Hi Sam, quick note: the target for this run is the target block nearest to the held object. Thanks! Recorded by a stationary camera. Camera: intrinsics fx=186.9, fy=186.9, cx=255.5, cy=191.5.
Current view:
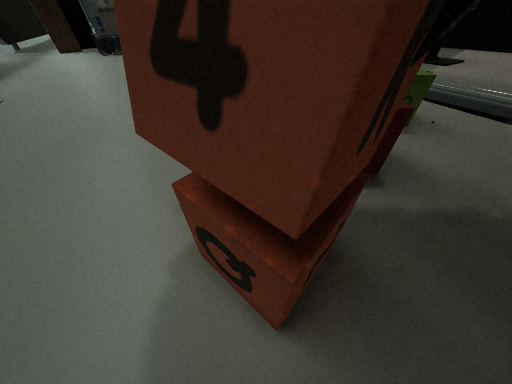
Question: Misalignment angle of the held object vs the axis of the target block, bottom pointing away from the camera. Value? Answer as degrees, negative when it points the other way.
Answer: -12
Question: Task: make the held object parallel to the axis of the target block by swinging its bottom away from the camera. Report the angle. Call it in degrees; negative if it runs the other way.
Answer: 12
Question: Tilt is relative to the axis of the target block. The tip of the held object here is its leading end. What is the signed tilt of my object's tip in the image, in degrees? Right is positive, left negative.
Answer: -9°
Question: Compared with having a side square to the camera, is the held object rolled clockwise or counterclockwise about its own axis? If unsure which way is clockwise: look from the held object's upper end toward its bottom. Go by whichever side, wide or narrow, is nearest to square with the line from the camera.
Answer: clockwise
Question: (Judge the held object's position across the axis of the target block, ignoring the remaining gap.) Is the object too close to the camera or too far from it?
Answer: Too close
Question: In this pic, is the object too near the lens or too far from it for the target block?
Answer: Too near
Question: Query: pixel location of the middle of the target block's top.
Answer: (272, 179)
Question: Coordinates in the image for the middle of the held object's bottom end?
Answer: (263, 151)
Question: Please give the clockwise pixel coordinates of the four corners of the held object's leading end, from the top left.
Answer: (134, 133), (254, 122), (367, 165), (295, 242)
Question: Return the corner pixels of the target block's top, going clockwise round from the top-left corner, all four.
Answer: (168, 183), (262, 132), (371, 174), (294, 286)
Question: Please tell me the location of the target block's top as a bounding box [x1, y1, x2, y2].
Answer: [168, 132, 371, 286]
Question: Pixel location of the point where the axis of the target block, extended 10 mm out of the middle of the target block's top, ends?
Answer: (274, 154)
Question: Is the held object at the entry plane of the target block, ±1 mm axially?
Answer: no
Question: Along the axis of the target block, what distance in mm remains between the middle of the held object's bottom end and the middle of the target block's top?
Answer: 12 mm
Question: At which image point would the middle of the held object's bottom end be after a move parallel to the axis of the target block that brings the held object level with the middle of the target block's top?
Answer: (262, 182)
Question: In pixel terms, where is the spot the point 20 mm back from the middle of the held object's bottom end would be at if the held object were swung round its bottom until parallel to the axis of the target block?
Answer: (266, 71)
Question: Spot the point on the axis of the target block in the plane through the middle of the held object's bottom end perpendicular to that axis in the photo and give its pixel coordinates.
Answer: (274, 148)
